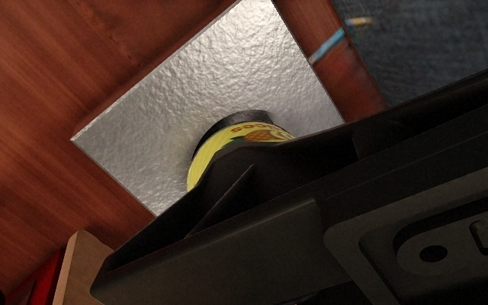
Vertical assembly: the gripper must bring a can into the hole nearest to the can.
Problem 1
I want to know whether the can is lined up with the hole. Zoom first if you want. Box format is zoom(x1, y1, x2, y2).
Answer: zoom(170, 30, 410, 270)
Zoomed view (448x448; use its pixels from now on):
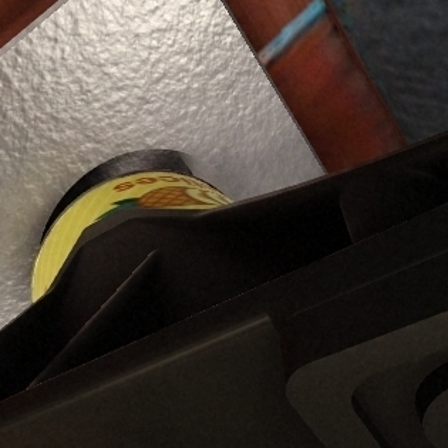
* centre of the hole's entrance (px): [149, 259]
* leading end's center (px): [146, 281]
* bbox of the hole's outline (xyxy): [37, 149, 249, 362]
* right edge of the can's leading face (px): [252, 270]
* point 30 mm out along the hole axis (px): [192, 299]
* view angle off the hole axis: 29°
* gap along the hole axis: 8.2 mm
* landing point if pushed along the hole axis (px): [136, 271]

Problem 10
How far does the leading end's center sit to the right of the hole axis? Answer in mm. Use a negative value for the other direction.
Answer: -4.0

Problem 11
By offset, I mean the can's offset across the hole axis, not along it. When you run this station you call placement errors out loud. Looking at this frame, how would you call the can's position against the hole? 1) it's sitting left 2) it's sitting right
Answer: 1

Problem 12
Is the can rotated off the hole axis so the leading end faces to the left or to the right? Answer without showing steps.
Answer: right

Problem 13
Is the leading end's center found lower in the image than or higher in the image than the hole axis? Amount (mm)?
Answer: 3.1 mm lower

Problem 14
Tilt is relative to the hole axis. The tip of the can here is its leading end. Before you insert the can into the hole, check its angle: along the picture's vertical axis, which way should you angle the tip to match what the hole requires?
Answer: Down
